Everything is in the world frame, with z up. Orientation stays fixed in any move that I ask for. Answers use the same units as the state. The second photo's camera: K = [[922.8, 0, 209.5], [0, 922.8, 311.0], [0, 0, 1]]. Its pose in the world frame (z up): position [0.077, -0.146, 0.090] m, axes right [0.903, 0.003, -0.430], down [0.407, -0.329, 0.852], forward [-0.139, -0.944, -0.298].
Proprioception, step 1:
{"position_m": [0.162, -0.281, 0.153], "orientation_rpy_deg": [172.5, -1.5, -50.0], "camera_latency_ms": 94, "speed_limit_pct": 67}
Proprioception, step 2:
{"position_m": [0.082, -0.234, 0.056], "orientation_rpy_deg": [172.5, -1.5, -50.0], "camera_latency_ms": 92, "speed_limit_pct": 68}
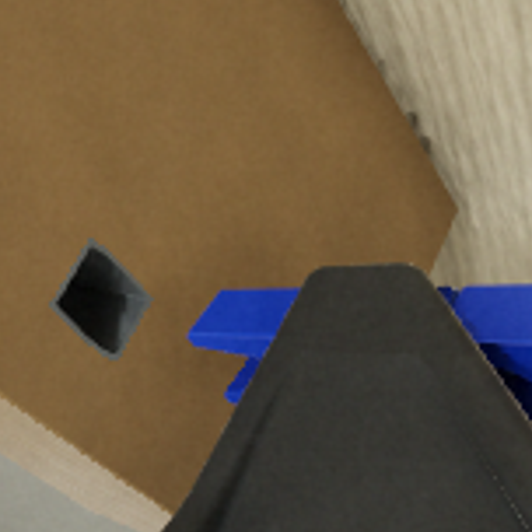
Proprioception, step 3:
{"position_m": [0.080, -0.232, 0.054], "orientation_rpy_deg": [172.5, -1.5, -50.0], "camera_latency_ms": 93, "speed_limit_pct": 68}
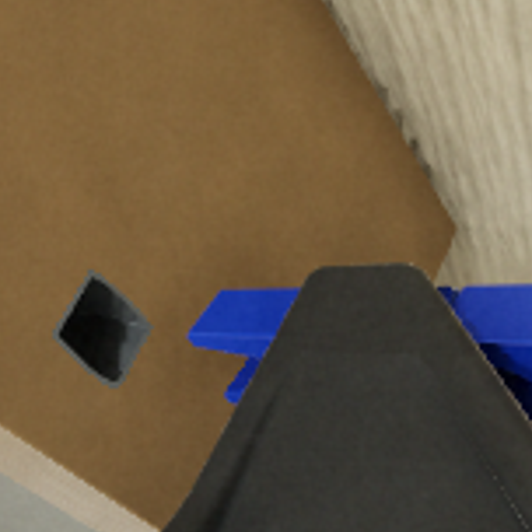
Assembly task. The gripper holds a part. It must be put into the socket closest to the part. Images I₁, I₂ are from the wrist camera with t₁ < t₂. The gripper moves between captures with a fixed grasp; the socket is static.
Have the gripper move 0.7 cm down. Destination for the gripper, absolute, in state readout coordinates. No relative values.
[0.080, -0.232, 0.047]

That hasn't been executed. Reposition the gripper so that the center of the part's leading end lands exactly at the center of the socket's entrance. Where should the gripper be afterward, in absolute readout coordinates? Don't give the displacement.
[0.065, -0.241, 0.056]

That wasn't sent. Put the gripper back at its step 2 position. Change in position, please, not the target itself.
[0.002, -0.002, 0.002]
